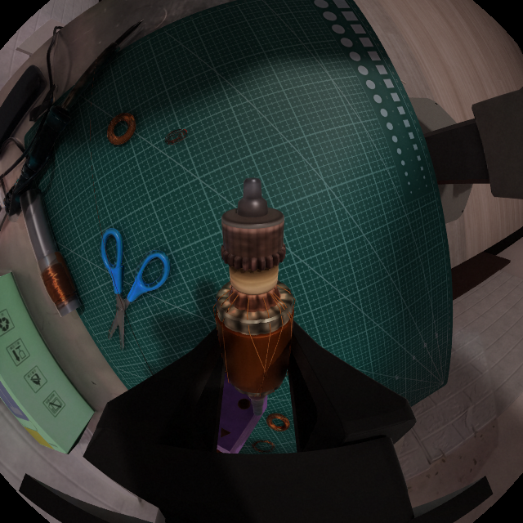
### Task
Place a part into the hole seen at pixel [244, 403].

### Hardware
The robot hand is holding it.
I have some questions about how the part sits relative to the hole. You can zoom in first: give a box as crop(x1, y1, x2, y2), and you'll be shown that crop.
crop(210, 390, 310, 490)
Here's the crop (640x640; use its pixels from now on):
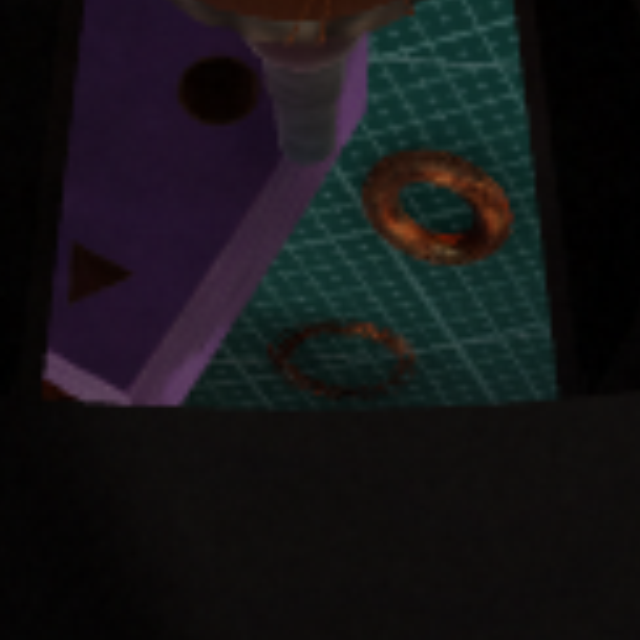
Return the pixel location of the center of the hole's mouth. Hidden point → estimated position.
(218, 90)
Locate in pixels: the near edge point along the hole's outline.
(221, 122)
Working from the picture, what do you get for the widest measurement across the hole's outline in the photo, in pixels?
75 px
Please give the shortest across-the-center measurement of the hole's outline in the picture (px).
64 px
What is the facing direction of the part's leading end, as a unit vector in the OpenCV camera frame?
[0.00, 0.88, 0.48]
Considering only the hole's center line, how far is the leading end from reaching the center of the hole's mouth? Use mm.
14 mm
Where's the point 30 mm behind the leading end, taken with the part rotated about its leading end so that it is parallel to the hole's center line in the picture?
(302, 37)
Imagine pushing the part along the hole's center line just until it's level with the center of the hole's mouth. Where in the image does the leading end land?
(309, 183)
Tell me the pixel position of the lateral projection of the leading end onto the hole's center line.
(210, 44)
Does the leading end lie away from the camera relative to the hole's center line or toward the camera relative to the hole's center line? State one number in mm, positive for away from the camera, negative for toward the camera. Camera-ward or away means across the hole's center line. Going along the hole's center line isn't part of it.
-14
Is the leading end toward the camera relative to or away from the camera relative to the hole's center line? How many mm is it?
toward, 14 mm
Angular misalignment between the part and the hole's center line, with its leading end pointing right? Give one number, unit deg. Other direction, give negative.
-0.5
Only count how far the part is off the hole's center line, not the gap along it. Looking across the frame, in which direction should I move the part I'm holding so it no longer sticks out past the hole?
To the left.
